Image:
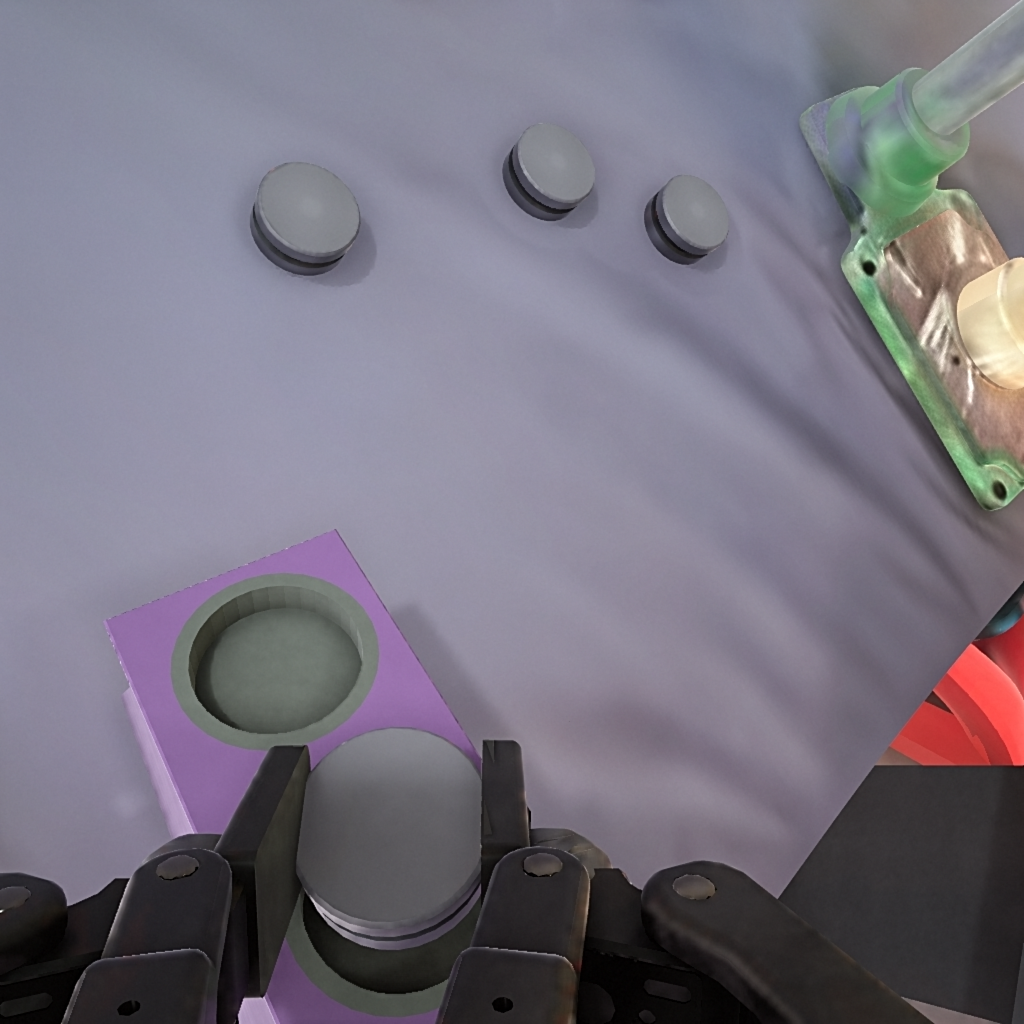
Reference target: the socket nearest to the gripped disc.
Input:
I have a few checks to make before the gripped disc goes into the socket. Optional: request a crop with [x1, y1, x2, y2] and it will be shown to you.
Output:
[170, 604, 590, 1024]
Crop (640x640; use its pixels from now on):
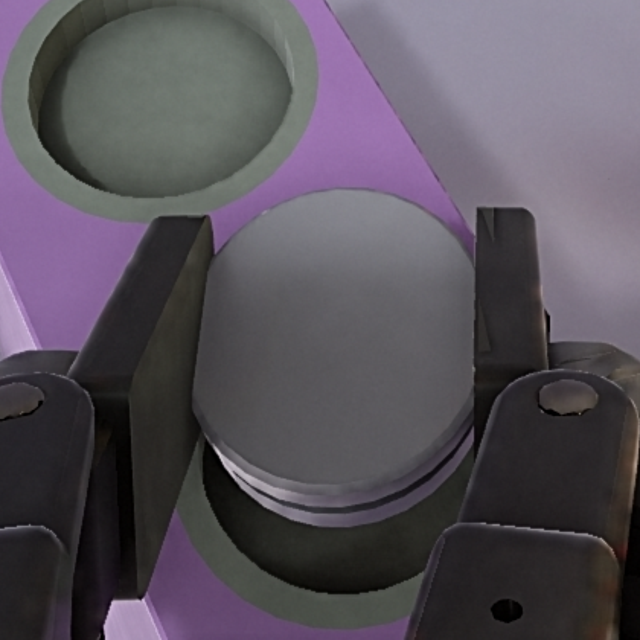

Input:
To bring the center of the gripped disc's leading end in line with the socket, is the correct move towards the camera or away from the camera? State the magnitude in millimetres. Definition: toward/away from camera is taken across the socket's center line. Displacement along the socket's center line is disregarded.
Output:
Towards, 2 mm

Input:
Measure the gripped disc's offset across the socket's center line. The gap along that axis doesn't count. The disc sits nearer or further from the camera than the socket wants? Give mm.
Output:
Further, 2 mm.

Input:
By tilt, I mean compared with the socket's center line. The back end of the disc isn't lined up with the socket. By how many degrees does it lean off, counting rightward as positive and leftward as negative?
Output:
-6°

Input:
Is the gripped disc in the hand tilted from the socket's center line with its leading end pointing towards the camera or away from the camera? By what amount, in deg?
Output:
Away, 1°
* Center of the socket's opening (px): (351, 428)
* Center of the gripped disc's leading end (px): (348, 376)
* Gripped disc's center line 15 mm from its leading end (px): (338, 330)
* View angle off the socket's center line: 17°
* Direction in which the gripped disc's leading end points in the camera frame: [-0.02, 0.63, 0.78]
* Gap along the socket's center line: 14 mm
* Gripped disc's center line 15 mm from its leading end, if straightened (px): (352, 329)
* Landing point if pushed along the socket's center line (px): (346, 415)
